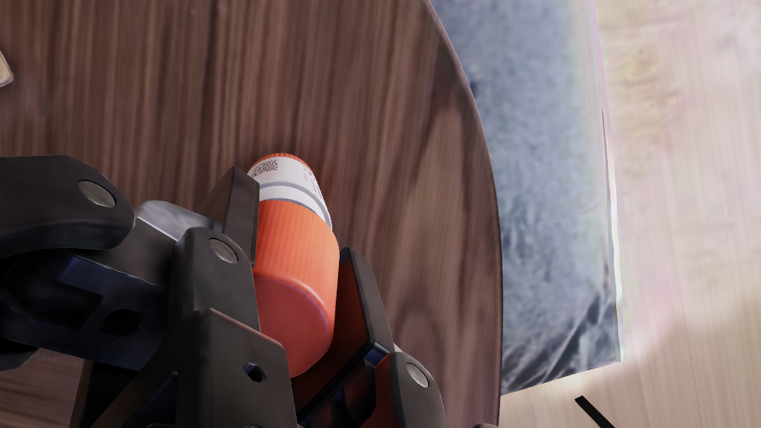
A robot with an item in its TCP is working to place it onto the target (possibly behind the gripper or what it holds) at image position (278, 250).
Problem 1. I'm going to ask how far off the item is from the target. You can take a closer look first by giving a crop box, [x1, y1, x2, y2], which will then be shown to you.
[170, 90, 420, 340]
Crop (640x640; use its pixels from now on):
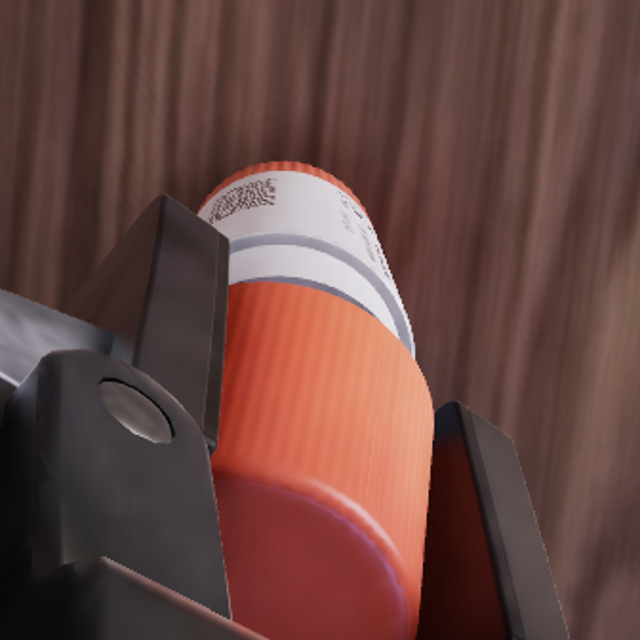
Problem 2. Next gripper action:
Tilt the item's rear end 7 degrees to the right and 21 degrees toward the top of the picture, pivoting on its leading end. Move the item 0.6 mm toward the bottom of the picture. Then guide it straight on.
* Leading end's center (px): (274,418)
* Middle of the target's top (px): (278,409)
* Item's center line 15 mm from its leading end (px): (251,528)
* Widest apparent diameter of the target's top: 276 px
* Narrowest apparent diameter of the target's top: 262 px
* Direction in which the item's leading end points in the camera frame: [-0.02, -0.51, 0.86]
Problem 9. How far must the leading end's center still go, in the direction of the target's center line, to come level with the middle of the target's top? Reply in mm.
Unclear when looking along the axis: about 0 to 14 mm. A look from the side would settle it.
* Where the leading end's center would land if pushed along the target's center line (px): (274,402)
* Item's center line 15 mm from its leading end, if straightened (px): (272,464)
